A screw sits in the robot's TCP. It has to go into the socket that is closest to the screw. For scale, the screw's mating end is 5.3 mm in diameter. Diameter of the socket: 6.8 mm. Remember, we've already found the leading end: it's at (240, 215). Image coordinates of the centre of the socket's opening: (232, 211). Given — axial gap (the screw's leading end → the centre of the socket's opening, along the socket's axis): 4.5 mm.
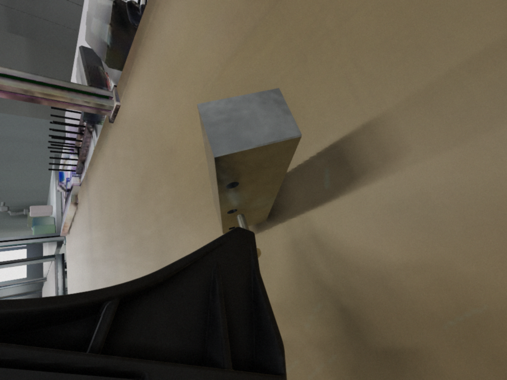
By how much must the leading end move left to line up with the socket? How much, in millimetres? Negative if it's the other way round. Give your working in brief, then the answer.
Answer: Leading end at (240, 215), socket at (232, 211)
Gap along the axis ≈ 4.5 mm
Pushed straight in, it lands at (238, 209)
Its miss has a component of 6.2 px right
Scale that way ≈ 1.56 px/mm
Offset = 6.2 / 1.56 = 4.0 mm
=> 4.0
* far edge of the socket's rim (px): (232, 213)
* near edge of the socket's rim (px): (231, 209)
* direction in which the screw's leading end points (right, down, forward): [-0.32, -0.79, 0.52]
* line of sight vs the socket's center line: 72°
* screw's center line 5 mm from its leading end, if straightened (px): (242, 222)
